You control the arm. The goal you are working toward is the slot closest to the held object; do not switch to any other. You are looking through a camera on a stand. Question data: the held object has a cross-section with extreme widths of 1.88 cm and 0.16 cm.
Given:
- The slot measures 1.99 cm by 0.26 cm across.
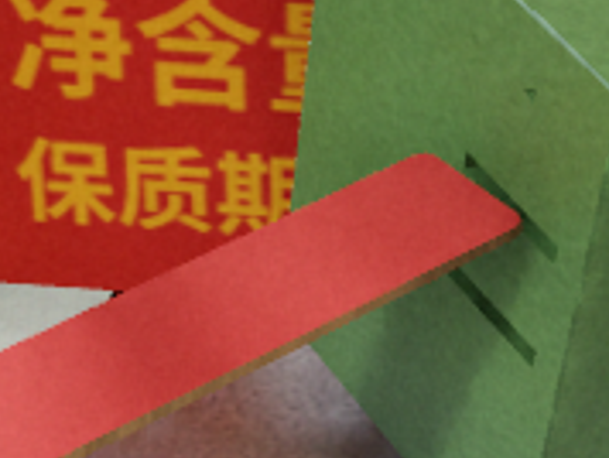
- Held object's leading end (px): (476, 189)
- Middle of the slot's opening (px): (509, 207)
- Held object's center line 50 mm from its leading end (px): (116, 366)
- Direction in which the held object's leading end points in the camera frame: [0.76, -0.44, 0.48]
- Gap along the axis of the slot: 4.1 mm
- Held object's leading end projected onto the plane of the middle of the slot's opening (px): (504, 182)
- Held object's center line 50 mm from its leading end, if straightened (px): (87, 293)
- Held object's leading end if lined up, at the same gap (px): (481, 215)
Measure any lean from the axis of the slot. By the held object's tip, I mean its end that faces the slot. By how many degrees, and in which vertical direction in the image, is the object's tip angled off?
10° up
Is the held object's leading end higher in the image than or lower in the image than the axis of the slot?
Higher
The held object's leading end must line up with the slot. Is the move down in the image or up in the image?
Down
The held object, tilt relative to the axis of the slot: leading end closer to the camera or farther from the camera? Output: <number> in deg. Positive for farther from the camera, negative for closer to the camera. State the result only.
0
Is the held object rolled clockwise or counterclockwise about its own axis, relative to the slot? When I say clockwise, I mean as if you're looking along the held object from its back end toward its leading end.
Counterclockwise
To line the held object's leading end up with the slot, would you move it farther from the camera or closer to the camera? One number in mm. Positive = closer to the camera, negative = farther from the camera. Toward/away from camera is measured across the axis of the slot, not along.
-0.4
